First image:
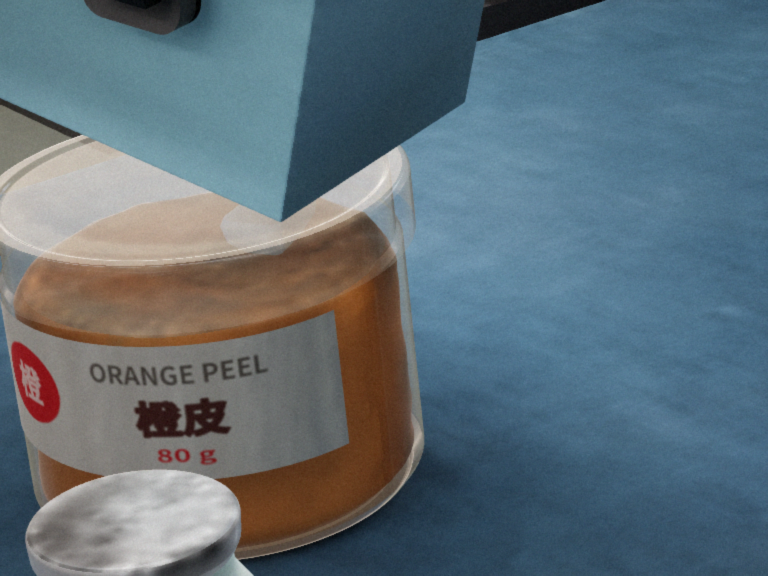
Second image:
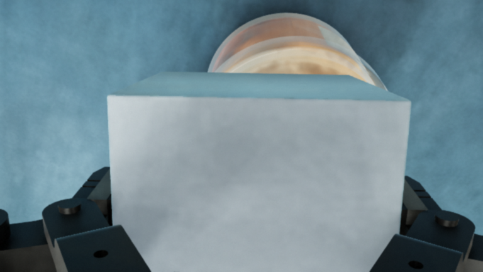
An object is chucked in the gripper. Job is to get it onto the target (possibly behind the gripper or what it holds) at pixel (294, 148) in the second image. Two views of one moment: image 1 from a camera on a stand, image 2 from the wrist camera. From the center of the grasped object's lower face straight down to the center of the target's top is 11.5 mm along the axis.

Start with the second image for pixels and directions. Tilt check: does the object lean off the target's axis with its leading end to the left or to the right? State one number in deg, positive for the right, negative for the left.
-1
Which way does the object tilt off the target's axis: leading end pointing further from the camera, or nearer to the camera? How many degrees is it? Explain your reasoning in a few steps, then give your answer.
If it were straight, the object would be seen about 32° from end-on
It's seen about 15° from end-on
Its rear end leans 32 - 15 = 17° nearer to the camera, so its leading end points further from the camera
Final answer: Further, 17 deg
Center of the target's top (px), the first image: (191, 181)
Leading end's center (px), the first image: (230, 97)
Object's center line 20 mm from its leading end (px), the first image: (242, 6)
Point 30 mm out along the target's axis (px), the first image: (171, 35)
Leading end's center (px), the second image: (253, 163)
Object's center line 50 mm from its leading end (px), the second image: (254, 210)
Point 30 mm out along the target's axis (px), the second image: (302, 191)
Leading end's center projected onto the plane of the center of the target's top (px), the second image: (252, 149)
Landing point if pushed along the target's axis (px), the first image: (237, 151)
